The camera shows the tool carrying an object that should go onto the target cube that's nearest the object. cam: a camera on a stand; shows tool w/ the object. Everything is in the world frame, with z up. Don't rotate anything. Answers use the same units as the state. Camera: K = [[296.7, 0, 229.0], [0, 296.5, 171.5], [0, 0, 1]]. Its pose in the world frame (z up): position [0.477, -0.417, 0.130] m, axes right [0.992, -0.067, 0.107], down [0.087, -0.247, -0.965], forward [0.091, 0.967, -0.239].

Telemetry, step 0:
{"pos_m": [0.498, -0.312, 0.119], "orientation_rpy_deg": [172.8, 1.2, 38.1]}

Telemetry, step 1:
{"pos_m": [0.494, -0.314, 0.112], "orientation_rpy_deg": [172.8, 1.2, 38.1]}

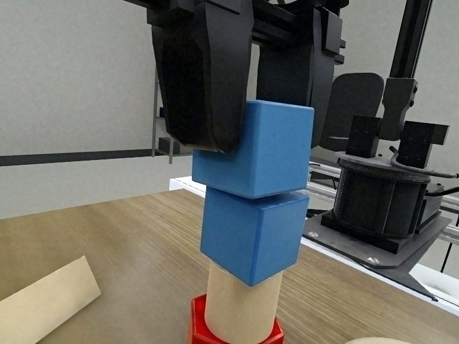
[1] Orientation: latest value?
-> [172.8, 1.2, 38.1]
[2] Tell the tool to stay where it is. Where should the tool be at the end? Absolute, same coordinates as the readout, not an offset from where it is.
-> [0.494, -0.314, 0.112]
